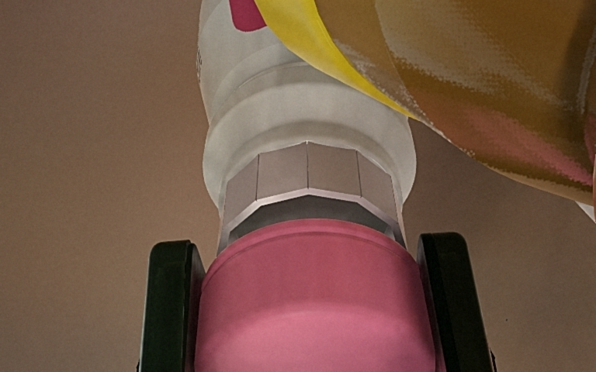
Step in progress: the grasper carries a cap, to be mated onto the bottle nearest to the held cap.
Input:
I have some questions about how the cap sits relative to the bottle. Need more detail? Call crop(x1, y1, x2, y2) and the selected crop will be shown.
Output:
crop(140, 52, 460, 372)
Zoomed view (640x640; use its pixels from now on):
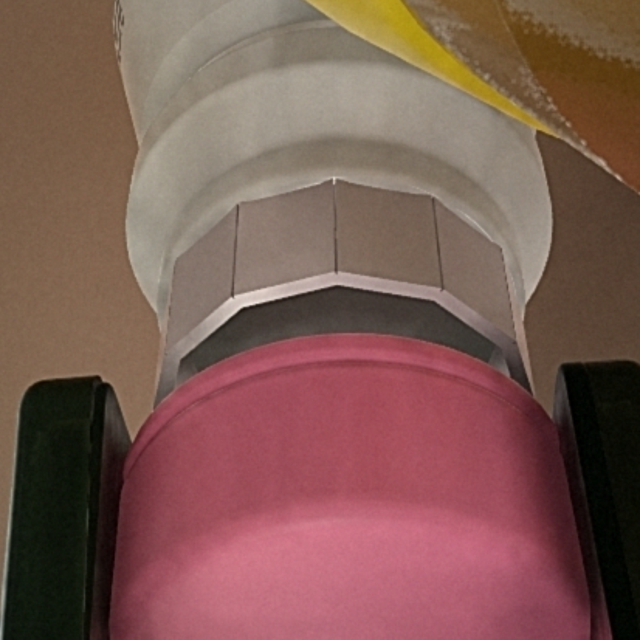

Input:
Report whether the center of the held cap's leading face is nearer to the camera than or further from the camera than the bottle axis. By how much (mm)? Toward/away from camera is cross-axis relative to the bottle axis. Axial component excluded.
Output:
5.8 mm further

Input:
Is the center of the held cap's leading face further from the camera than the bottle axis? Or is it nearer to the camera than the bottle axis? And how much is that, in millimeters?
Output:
5.8 mm further

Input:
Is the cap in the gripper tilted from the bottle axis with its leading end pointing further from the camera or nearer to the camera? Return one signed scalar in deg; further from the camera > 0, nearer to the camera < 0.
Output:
0.9

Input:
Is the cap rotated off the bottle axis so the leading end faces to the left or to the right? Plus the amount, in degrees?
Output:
0.6 deg left
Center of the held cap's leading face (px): [345, 489]
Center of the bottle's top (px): [343, 417]
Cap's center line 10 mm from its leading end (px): [349, 581]
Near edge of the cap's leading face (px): [341, 324]
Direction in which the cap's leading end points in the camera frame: [-0.01, -0.64, 0.76]
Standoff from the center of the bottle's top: 3.4 mm
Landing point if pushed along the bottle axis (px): [345, 460]
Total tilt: 1.1 deg
